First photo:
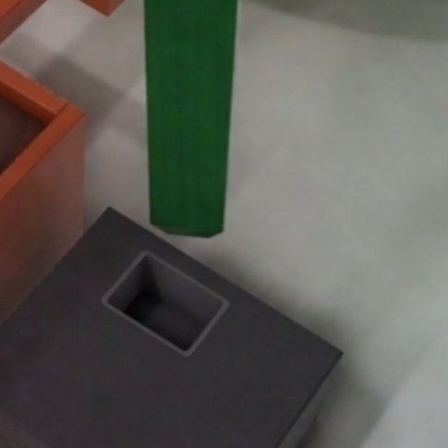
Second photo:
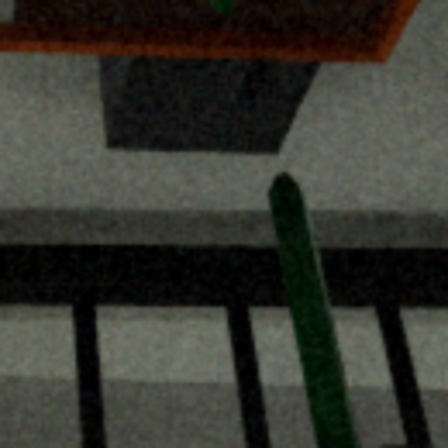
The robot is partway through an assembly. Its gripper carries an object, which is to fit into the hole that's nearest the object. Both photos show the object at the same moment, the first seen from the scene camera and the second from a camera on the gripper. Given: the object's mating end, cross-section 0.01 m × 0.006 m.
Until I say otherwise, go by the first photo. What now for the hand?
Swing the object's rear end 4° right, pivoting on its leading end. Twist it 28° clockwise, as seen from its rear end. Move the object 2 mm left. Then push it straight in.

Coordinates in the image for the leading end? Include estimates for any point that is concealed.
(189, 230)

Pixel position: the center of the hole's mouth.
(165, 302)

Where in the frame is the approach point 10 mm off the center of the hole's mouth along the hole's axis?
(170, 269)

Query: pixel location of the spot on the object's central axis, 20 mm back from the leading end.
(190, 142)

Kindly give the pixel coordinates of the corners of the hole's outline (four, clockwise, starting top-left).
(146, 253), (225, 302), (186, 352), (105, 301)

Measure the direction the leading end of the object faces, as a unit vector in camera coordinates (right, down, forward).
[-0.14, 0.53, 0.84]

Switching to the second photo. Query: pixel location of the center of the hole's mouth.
(268, 79)

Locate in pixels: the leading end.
(284, 181)

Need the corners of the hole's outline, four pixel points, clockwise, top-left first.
(252, 56), (305, 58), (284, 102), (233, 100)

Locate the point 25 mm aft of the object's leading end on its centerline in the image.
(307, 293)

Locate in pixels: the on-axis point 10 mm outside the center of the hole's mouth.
(276, 120)

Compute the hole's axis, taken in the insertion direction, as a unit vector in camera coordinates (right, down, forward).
[-0.03, -0.80, 0.60]

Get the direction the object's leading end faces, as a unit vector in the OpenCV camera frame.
[-0.02, -0.75, 0.66]

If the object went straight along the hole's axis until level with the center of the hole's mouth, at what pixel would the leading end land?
(265, 86)

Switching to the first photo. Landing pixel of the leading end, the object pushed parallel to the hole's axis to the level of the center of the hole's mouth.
(177, 309)

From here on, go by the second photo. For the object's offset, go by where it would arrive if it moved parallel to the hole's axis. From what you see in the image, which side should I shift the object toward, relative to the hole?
The right

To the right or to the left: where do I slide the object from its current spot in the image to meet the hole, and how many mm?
To the right, 1 mm
